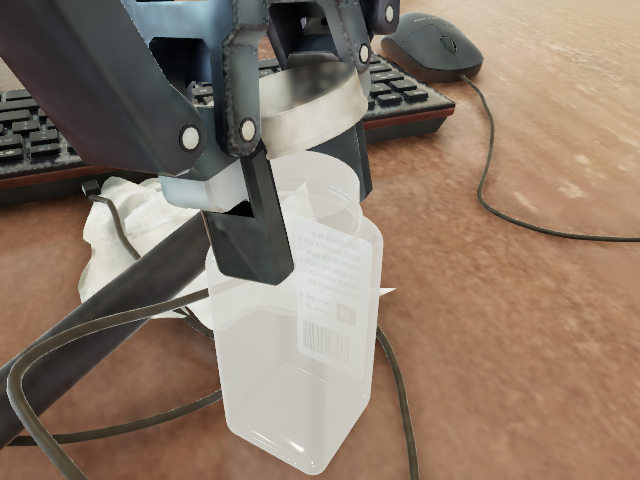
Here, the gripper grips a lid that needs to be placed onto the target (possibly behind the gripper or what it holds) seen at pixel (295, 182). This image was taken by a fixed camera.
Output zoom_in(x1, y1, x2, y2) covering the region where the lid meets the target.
zoom_in(160, 10, 430, 280)
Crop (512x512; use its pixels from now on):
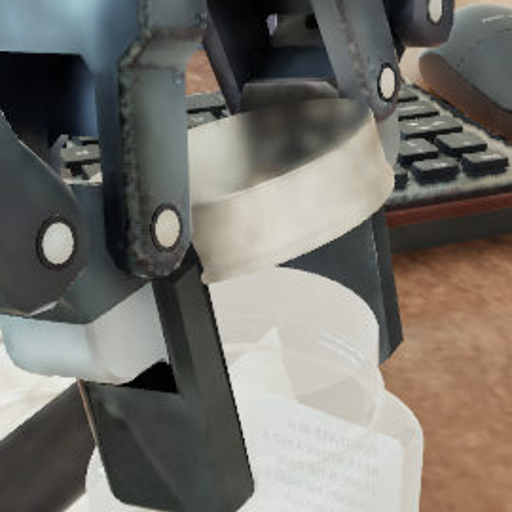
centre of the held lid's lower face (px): (242, 223)
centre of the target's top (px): (257, 326)
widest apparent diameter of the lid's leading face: 317 px
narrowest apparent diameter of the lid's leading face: 92 px
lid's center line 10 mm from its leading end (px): (220, 157)
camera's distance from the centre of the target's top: 18.1 cm
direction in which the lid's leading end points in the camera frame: [0.28, 0.85, 0.45]
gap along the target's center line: 0.0148 m
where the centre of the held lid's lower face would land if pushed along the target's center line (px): (243, 312)
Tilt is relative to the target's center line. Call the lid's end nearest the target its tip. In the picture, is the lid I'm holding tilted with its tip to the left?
No
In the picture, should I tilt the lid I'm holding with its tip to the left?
Yes
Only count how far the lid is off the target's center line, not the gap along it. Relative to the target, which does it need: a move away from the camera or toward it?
toward
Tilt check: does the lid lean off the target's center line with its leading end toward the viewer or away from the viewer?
toward
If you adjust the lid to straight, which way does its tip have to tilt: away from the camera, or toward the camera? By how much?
Away from the camera, 10.5 degrees
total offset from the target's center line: 0.0044 m
